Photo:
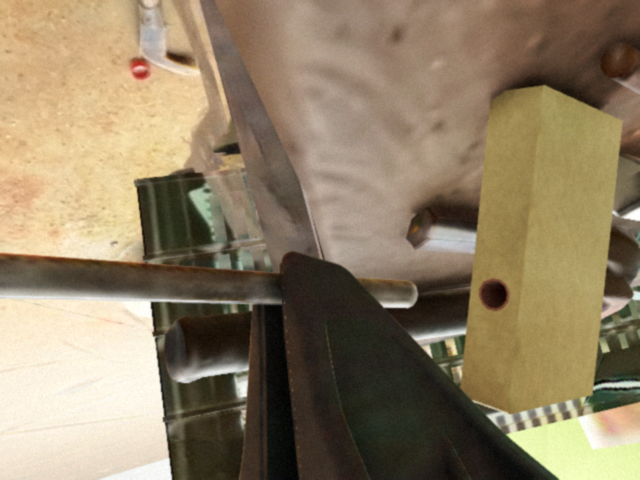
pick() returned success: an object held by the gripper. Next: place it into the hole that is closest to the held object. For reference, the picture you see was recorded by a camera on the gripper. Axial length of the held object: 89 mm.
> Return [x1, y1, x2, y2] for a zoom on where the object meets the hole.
[370, 210, 570, 410]
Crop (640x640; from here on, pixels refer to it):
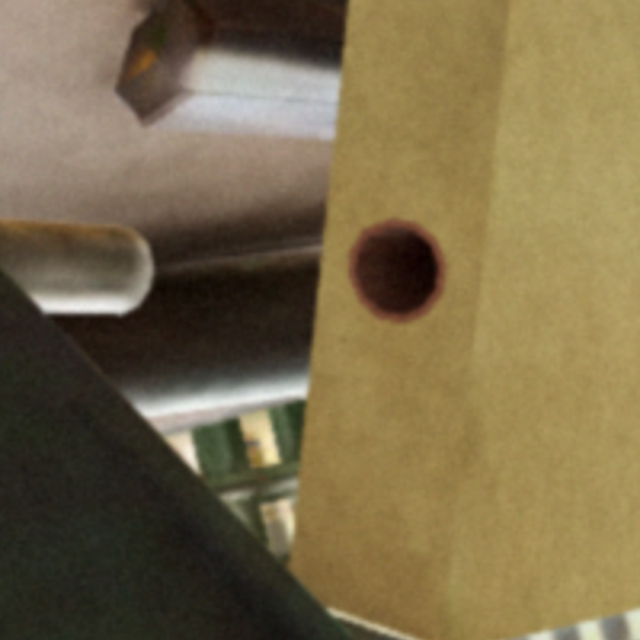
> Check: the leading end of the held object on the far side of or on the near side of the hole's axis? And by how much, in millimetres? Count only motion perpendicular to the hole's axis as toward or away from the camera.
1.8 mm to the far side
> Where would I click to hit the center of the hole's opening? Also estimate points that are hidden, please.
[396, 269]
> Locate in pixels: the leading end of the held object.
[118, 269]
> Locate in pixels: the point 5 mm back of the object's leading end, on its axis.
[61, 267]
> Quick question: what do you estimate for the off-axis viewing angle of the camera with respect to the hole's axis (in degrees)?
33
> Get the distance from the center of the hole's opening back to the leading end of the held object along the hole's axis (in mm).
27.3
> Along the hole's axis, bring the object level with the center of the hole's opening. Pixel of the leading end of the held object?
[374, 270]
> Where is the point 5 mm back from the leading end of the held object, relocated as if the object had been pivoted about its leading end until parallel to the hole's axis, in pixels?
[62, 269]
